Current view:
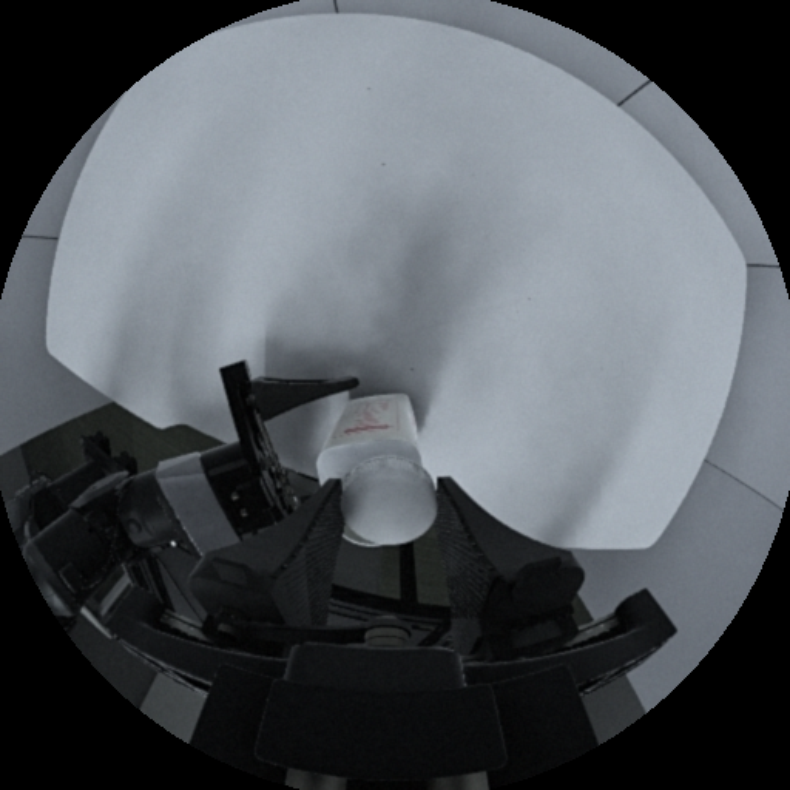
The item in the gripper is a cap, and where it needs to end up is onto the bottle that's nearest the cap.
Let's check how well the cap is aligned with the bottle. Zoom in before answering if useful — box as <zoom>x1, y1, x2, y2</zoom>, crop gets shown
<zoom>270, 380, 480, 590</zoom>
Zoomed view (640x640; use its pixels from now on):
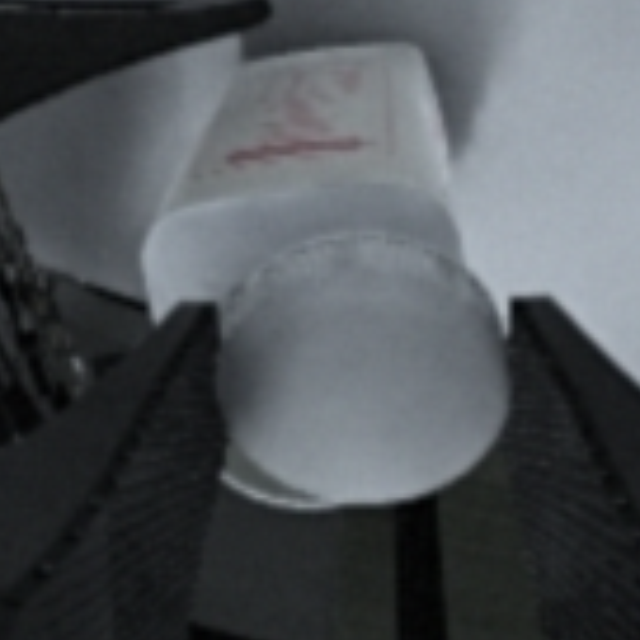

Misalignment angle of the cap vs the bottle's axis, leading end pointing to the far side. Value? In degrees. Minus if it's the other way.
1

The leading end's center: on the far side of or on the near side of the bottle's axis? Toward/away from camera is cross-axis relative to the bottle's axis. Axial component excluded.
Near side
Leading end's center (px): (364, 354)
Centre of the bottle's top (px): (300, 430)
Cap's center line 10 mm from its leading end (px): (364, 396)
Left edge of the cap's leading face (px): (225, 342)
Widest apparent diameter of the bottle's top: 230 px
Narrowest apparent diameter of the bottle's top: 168 px
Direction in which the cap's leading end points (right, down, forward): [-0.01, -0.23, 0.97]
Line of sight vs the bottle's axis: 41°
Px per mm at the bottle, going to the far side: 4.8
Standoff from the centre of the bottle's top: 2.6 mm
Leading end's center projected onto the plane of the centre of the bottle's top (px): (365, 344)
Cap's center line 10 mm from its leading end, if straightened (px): (363, 397)
